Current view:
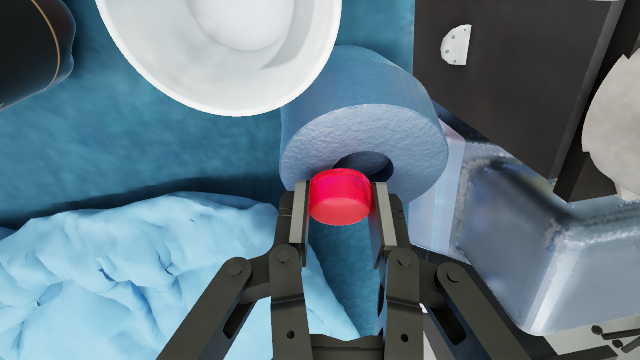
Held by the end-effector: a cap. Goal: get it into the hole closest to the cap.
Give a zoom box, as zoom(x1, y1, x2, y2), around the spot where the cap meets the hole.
zoom(260, 80, 470, 290)
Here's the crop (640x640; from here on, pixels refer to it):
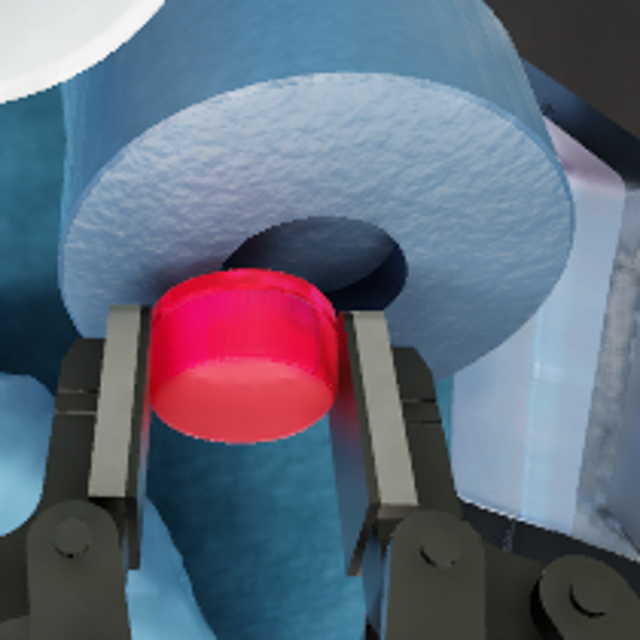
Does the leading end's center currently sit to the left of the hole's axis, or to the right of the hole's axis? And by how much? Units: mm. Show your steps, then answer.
Leading end at (242, 322), hole at (312, 281)
Gap along the axis ≈ 6.9 mm
Pushed straight in, it lands at (240, 290)
Its miss has a component of 72.7 px to the left
Scale that way ≈ 5.74 px/mm
Offset = 72.7 / 5.74 = 12.7 mm
Answer: left, 12.7 mm
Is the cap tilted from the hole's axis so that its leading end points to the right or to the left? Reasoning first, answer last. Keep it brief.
Leading end at (242, 322)
10 mm back along its center line: (243, 372)
If it were straight, that would be at (246, 370)
The difference has a component of 4.0 px to the left
At about 6.06 px/mm, that's 4.0 / 6.06 = 0.7 mm
Its tail end leans asin(0.7 / 10) = 4° that way, so its leading end points to the right
Answer: right
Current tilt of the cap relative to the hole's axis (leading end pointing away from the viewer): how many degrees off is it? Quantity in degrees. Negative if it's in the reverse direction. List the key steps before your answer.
Leading end at (242, 322)
10 mm back along its center line: (243, 372)
If it were straight, that would be at (246, 370)
The difference has a component of 2.6 px away from the viewer
At about 3.45 px/mm, that's 2.6 / 3.45 = 0.8 mm
Its tail end leans asin(0.8 / 10) = 5° that way, so its leading end points toward the viewer
Answer: -5
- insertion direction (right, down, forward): [-0.03, -0.78, 0.63]
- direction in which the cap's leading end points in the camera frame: [0.03, -0.83, 0.56]
